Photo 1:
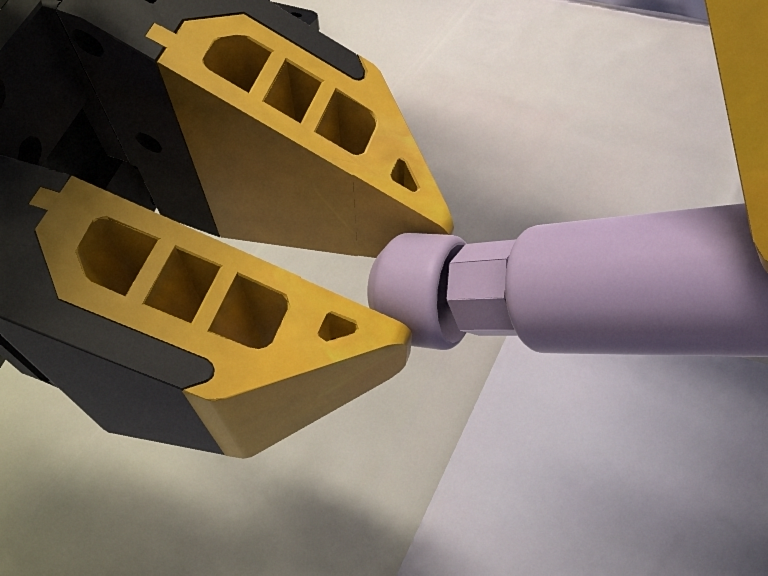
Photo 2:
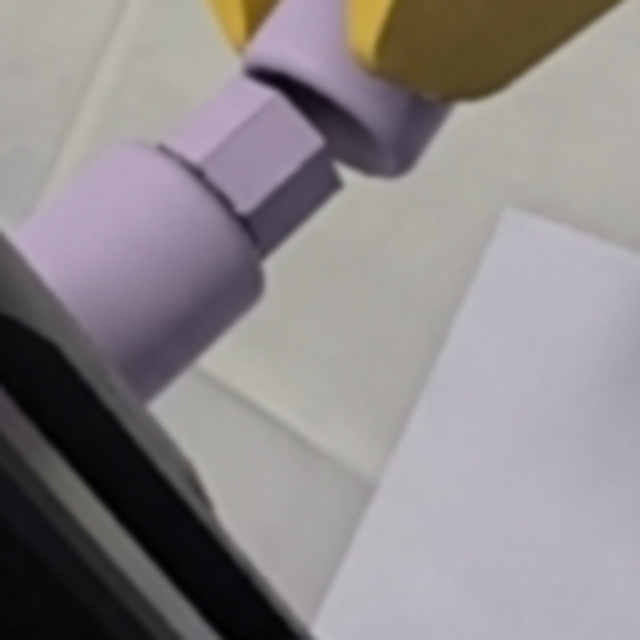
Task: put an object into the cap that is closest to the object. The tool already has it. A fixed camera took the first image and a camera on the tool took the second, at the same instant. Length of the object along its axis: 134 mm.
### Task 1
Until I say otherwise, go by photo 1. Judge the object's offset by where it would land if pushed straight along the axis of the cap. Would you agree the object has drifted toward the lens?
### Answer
Yes
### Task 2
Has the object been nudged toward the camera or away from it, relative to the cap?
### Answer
Toward it
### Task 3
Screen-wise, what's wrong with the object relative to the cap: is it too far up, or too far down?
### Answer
It's too far up on the screen.
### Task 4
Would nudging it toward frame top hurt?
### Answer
Yes
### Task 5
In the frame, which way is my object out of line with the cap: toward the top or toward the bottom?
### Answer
top
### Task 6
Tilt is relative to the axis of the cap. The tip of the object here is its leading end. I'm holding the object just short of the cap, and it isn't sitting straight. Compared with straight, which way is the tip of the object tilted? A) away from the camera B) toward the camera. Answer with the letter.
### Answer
A
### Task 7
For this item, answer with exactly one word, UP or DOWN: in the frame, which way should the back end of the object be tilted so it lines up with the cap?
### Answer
DOWN
